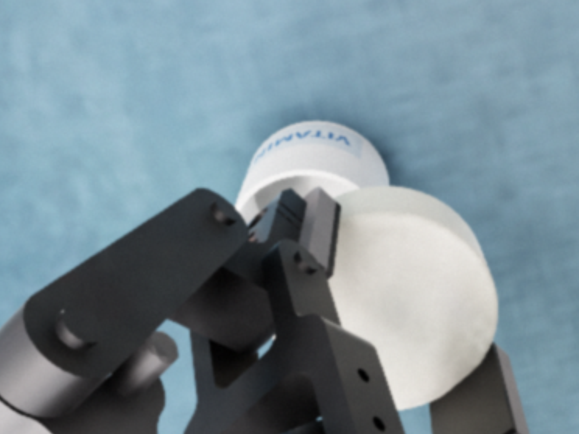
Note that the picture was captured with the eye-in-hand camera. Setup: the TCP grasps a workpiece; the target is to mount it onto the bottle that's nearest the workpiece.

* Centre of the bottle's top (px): (308, 245)
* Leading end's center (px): (383, 280)
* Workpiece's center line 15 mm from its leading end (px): (384, 310)
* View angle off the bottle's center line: 27 degrees
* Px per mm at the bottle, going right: 3.4
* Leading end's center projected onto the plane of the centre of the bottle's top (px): (383, 226)
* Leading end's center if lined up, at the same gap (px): (297, 301)

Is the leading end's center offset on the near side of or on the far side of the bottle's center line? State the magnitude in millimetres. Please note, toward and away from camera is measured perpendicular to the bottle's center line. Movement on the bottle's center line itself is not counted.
Near side, 8 mm

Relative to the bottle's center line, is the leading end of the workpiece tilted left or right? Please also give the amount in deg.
Left, 1 degree

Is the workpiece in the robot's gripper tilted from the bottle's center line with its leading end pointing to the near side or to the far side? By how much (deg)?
Far side, 1 degree

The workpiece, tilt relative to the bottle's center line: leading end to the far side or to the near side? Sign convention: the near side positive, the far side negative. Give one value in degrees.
-1
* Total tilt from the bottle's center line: 1 degree
